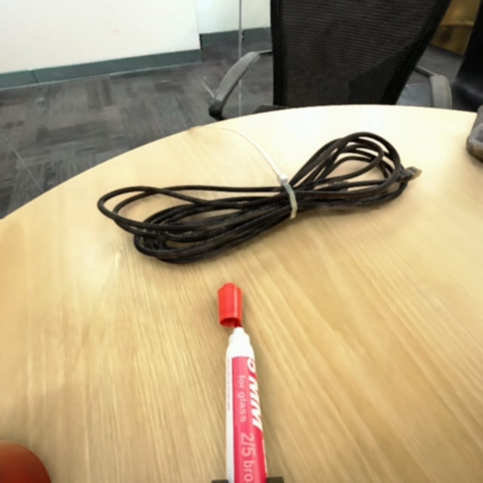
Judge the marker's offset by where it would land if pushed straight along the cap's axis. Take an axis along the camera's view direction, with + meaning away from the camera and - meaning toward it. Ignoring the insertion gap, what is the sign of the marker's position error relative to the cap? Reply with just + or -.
-

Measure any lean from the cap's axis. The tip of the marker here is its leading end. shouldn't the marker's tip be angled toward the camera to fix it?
yes

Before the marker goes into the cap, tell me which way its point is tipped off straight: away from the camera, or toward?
Away

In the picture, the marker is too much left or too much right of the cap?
Too much right
